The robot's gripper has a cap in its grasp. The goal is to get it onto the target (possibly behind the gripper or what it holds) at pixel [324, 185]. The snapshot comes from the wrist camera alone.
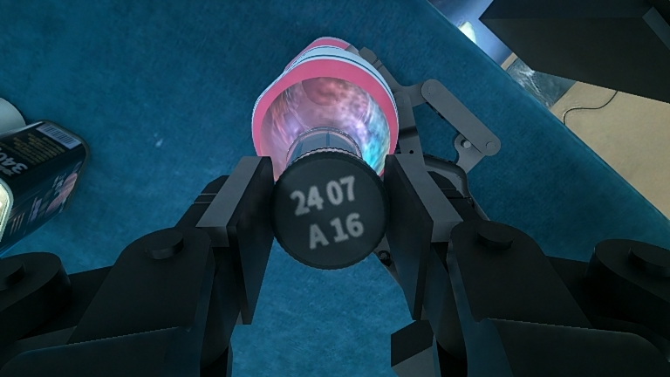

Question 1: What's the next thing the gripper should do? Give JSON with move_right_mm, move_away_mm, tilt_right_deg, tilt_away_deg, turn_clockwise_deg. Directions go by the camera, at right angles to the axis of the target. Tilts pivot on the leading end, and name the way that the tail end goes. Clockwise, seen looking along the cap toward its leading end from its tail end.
{"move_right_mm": -1.6, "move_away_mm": -2.0, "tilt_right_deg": 0, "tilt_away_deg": 18, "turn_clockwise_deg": 0}
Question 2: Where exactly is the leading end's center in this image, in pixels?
(329, 199)
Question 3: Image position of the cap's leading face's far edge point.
(328, 250)
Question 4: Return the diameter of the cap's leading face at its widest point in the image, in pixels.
105 px
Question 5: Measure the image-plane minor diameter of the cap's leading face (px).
102 px
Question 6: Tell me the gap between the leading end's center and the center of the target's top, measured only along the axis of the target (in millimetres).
6 mm
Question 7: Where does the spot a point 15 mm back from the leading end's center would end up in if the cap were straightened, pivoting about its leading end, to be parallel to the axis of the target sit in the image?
(329, 227)
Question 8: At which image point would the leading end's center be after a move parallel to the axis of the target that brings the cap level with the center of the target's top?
(329, 191)
